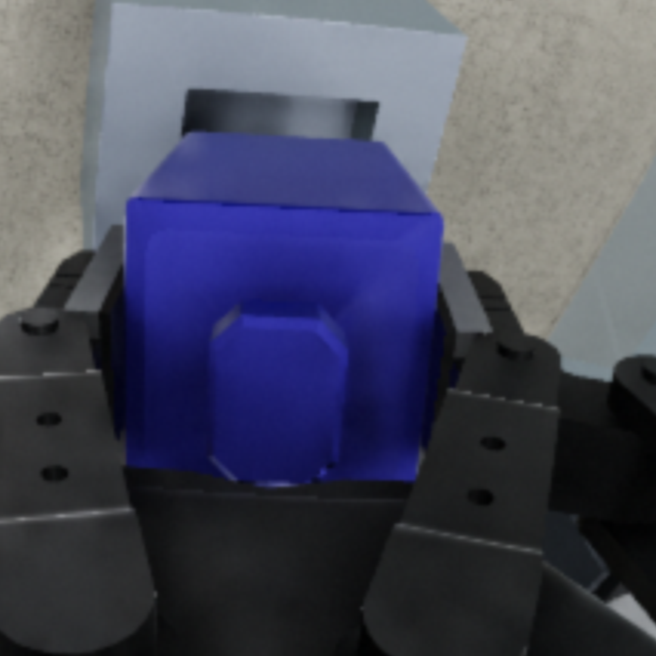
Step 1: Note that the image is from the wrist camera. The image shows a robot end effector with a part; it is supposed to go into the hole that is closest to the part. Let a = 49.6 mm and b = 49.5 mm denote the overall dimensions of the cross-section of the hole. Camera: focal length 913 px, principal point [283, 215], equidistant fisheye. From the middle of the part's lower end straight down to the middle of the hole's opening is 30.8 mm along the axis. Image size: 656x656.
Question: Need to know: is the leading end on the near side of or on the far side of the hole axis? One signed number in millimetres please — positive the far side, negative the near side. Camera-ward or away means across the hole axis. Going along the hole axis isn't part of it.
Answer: -5.2
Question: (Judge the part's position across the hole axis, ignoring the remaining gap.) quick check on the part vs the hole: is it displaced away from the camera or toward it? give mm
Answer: toward the camera, 5.2 mm
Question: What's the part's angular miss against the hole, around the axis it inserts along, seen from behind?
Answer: 4 degrees counterclockwise
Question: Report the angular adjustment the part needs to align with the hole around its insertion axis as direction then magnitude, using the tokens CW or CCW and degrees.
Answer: CW 4
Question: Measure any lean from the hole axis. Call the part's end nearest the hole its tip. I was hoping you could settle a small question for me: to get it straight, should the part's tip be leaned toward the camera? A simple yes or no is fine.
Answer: Yes
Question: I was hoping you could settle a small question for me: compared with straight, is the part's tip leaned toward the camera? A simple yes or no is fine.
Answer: No
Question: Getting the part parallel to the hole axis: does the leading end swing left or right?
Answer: left
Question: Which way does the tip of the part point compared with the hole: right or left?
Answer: Right
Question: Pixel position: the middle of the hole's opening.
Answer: [270, 182]
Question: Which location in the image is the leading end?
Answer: [281, 233]
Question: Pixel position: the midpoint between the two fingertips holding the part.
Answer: [280, 296]
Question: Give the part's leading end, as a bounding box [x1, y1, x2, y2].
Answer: [180, 130, 387, 332]
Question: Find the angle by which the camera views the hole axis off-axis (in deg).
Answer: 31
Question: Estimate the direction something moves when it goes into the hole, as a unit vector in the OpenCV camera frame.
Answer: [-0.22, -0.51, 0.83]
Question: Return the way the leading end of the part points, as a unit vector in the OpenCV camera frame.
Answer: [0.01, -0.21, 0.98]
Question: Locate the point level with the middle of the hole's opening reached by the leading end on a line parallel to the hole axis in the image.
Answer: [254, 169]
